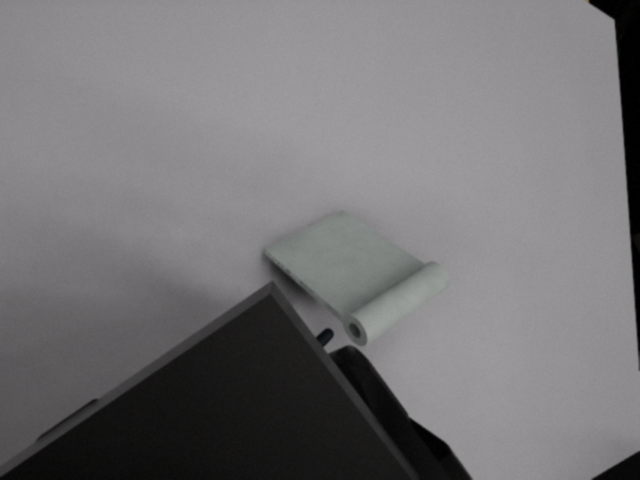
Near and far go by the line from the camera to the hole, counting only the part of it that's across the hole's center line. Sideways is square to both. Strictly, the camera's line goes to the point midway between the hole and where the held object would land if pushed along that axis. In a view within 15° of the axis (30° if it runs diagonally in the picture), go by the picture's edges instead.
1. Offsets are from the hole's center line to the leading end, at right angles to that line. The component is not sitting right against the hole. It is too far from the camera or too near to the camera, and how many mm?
Too near to the camera, by 4.5 mm.

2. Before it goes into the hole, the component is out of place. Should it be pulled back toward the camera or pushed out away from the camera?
Pushed out

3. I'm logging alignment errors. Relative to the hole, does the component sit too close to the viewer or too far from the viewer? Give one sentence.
It sits too close to the viewer.

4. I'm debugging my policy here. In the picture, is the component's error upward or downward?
Upward

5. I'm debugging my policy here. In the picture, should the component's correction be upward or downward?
Downward

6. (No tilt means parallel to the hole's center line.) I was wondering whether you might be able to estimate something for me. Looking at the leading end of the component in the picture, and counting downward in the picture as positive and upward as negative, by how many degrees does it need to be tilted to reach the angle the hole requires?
+10.7°

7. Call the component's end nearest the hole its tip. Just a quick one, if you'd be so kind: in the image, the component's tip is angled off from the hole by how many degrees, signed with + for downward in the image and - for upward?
-10.7°

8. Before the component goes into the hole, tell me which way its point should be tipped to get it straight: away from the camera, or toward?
Away

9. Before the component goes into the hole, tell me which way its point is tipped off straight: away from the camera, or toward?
Toward

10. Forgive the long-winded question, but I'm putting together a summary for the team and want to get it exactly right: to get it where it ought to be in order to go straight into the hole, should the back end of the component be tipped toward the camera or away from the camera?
Toward
